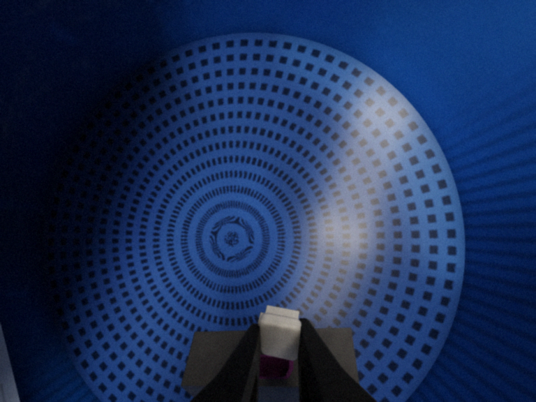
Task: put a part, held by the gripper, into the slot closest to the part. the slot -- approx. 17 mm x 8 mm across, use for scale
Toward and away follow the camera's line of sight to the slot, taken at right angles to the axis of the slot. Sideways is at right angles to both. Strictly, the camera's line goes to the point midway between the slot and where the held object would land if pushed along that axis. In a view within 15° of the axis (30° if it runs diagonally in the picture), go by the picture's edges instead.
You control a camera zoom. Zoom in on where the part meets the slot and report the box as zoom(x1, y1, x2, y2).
zoom(220, 262, 360, 402)
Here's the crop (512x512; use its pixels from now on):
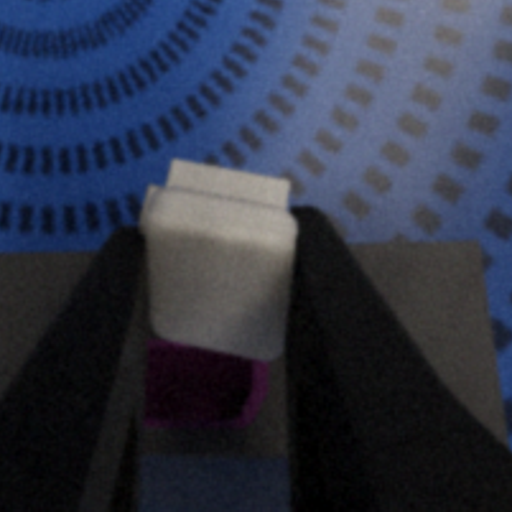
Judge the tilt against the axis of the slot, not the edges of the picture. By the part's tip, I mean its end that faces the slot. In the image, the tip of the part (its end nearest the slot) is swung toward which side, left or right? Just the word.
left
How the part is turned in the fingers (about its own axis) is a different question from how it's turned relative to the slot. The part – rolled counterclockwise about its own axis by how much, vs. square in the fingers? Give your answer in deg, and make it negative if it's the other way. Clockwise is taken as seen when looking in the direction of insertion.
-10
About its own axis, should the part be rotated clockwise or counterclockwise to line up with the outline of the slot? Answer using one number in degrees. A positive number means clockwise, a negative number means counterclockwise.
-8
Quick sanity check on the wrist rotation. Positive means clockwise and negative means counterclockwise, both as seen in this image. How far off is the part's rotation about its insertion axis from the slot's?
8°
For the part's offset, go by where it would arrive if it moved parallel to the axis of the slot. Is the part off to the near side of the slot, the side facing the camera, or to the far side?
near
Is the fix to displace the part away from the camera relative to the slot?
Yes
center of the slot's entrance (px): [182, 382]
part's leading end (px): [220, 321]
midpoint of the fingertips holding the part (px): [217, 266]
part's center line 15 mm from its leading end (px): [222, 248]
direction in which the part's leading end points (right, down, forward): [0.01, 0.78, 0.63]
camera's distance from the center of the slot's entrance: 14.7 cm
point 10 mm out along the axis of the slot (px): [165, 348]
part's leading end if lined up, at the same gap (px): [139, 297]
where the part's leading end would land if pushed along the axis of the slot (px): [255, 404]
